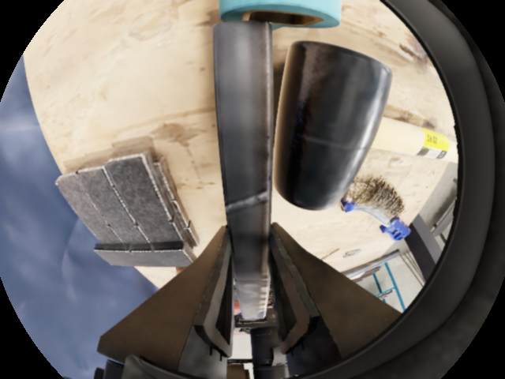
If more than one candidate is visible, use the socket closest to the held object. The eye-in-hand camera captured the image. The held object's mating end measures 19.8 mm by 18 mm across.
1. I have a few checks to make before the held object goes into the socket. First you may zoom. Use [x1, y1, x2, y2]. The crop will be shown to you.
[60, 0, 360, 300]
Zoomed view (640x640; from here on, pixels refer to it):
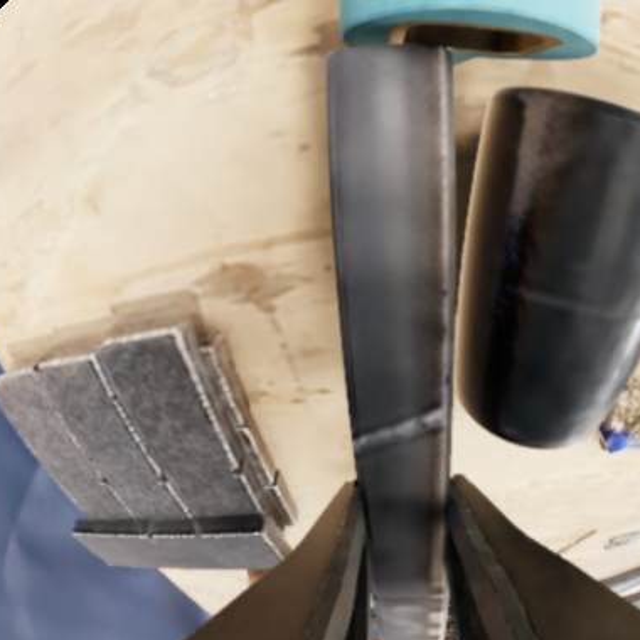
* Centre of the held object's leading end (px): (389,59)
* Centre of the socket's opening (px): (469,39)
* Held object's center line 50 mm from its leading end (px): (398,328)
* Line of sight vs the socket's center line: 78 degrees
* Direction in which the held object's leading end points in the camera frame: [-0.02, -0.86, -0.50]
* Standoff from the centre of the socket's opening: 4.9 mm
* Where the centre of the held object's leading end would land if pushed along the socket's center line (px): (388,34)
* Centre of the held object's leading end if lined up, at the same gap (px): (469,63)
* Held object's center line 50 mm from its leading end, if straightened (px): (394,308)

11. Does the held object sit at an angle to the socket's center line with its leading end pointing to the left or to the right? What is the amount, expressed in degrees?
Left, 2 degrees

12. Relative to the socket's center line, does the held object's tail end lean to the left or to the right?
Right

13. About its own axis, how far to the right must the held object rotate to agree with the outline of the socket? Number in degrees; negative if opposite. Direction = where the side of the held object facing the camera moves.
1

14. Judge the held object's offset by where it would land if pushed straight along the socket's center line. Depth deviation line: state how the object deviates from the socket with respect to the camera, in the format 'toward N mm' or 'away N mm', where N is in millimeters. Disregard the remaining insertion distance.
toward 4.0 mm

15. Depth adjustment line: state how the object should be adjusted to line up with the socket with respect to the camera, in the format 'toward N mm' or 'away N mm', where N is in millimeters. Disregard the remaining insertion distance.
away 4.0 mm

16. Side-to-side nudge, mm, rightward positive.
13.7 mm

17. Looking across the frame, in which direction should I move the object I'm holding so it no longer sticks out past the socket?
To the right.

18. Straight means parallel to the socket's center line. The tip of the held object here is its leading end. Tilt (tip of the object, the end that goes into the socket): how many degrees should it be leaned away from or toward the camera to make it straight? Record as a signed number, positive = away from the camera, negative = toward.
-11°

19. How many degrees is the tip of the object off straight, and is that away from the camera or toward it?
11°, away from the camera
